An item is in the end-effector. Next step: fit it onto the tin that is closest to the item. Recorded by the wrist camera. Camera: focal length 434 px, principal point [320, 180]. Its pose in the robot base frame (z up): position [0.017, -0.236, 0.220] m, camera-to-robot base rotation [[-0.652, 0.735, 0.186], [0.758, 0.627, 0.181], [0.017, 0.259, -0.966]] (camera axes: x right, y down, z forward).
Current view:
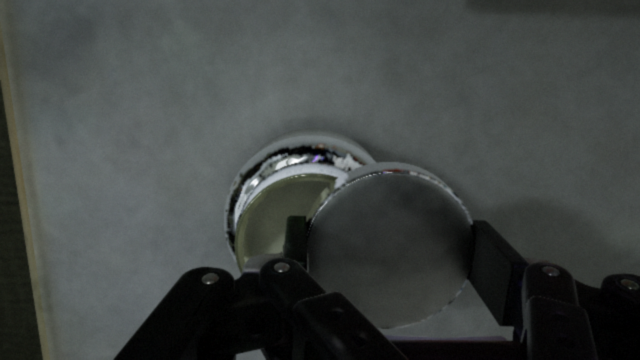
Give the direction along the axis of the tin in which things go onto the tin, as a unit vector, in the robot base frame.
[0.00, 0.00, -1.00]

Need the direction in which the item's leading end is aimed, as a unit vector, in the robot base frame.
[-0.01, -0.01, -1.00]

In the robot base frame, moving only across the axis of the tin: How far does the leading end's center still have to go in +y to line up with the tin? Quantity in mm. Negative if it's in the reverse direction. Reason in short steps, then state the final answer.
Move right ≈ -28.7 mm, along [-0.79, 0.62, 0.00]
Move away from the camera ≈ -2.2 mm, along [0.62, 0.79, 0.00]
y: -28.7 × 0.62 + -2.2 × 0.79 = -19.5 mm
Answer: -19.5

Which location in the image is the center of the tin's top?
[311, 248]

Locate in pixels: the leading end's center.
[384, 240]

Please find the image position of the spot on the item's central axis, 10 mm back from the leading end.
[389, 252]

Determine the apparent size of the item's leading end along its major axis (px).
164 px

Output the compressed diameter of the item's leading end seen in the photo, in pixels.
149 px

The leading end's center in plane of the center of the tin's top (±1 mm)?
yes

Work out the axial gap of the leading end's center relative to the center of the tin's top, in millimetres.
0.7 mm

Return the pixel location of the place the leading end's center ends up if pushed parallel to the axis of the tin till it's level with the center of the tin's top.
[384, 240]
